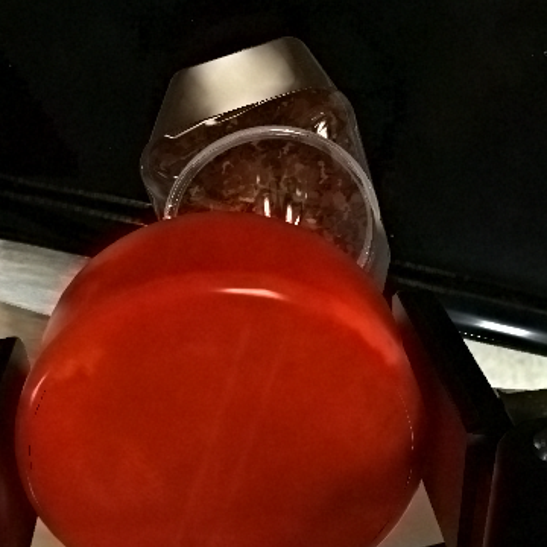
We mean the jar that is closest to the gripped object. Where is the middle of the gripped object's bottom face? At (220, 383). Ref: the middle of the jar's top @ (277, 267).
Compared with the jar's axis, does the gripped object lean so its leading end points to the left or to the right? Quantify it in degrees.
0.1 degrees right
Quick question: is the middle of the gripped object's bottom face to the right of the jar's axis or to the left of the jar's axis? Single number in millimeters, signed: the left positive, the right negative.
11.9
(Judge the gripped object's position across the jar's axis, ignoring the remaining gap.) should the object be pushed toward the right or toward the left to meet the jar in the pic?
toward the right
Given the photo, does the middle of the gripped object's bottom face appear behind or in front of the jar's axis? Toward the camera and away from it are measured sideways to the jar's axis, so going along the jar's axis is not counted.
in front
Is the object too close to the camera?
Yes.
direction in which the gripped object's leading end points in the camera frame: [0.01, -0.44, 0.90]
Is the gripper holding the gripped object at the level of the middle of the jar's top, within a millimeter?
no
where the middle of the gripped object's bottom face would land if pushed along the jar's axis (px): (221, 241)
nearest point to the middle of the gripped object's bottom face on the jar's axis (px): (299, 416)
